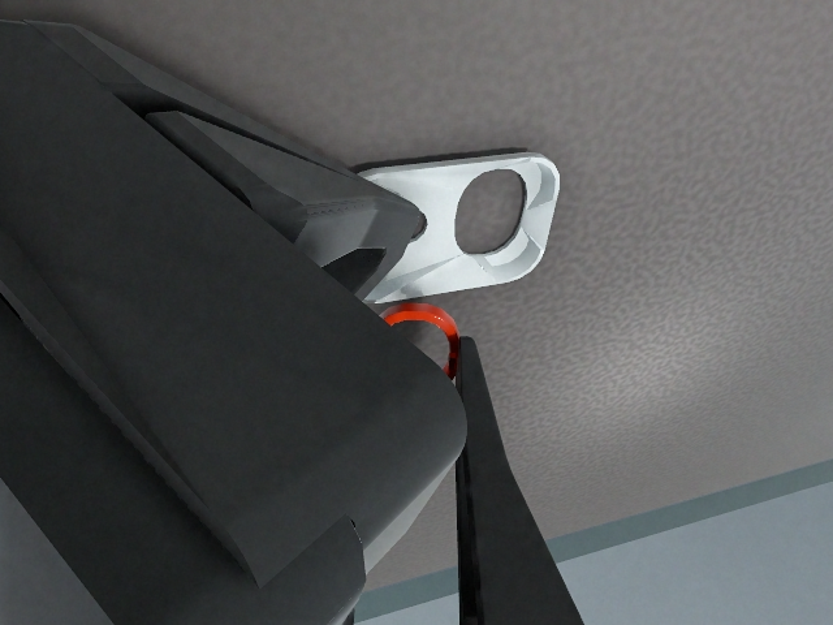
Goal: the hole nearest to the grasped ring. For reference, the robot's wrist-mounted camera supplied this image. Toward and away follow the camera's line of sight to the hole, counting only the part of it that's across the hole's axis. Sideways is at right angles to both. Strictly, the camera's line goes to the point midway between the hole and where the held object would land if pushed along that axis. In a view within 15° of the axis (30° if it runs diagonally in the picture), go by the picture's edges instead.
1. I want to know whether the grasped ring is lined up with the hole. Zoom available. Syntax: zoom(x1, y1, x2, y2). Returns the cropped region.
zoom(140, 0, 600, 460)
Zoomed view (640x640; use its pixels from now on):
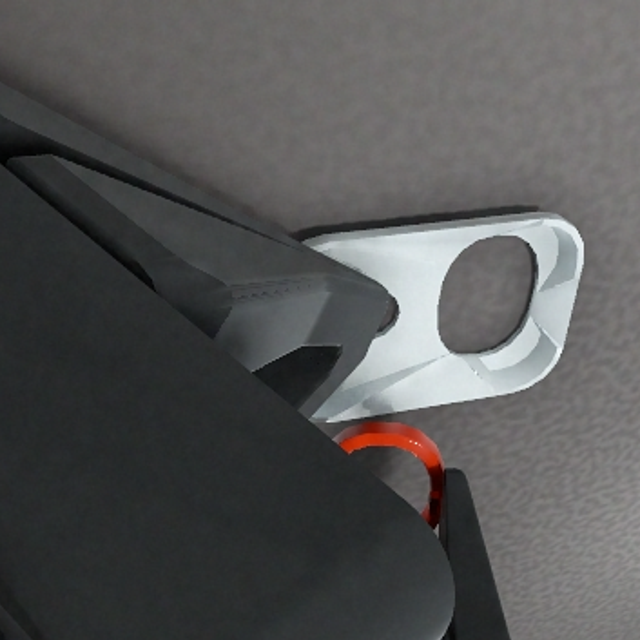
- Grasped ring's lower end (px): [382, 482]
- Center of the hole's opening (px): [430, 325]
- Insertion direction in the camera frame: [-0.29, -0.66, 0.70]
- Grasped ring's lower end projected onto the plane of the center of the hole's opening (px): [365, 439]
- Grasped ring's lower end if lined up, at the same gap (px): [453, 365]

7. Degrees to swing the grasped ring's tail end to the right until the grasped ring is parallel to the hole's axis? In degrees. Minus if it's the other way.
16

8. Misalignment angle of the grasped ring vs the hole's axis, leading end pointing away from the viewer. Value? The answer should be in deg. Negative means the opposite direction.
10

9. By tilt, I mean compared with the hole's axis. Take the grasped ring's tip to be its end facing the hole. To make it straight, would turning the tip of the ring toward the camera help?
Yes

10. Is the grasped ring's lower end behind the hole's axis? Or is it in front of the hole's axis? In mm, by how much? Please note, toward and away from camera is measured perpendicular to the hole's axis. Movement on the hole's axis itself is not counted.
18.1 mm behind
